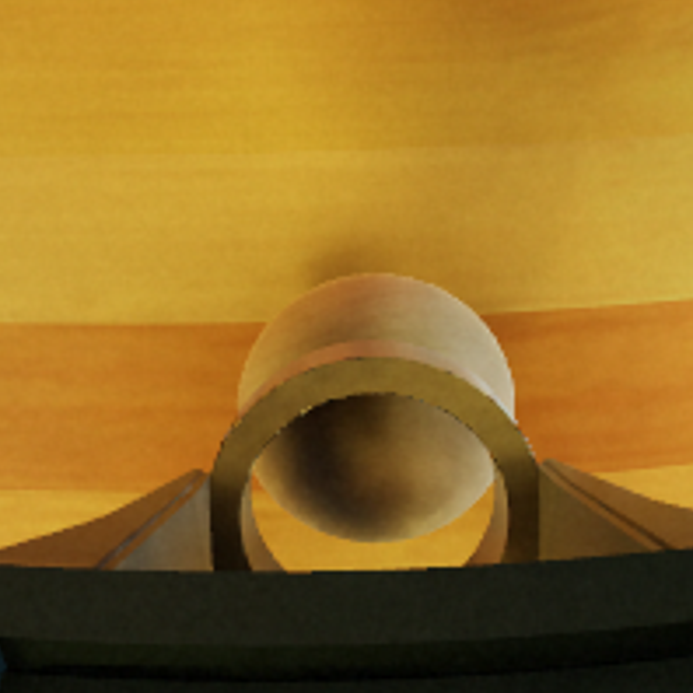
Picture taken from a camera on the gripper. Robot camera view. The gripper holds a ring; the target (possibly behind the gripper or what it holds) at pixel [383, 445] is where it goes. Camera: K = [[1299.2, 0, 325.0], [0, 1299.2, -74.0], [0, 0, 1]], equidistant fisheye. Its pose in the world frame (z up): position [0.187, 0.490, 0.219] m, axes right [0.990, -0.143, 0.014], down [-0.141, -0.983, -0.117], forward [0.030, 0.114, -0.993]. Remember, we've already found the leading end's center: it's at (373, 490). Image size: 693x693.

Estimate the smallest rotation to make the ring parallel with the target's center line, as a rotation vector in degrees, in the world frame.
[4, 1, 0]

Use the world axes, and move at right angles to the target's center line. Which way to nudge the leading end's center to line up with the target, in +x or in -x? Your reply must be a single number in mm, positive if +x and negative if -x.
2

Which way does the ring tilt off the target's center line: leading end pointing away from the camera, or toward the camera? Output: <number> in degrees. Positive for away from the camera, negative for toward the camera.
4

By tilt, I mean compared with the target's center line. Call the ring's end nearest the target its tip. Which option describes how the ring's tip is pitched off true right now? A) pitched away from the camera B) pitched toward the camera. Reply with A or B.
A

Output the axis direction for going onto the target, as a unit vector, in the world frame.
[0.00, 0.00, -1.00]

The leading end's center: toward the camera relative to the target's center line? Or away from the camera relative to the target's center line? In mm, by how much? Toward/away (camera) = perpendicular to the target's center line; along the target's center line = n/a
Away, 5 mm

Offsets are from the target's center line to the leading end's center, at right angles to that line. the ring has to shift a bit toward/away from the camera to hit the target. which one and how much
toward, 5 mm

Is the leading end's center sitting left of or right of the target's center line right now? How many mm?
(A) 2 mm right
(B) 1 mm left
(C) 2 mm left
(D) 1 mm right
C

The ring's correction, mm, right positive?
2 mm

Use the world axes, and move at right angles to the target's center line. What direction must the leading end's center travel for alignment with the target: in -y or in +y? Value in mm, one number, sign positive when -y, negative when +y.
-5
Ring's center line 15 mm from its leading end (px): (374, 520)
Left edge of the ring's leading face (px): (218, 514)
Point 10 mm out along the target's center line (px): (388, 466)
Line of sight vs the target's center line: 16°
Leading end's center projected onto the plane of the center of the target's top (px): (371, 483)
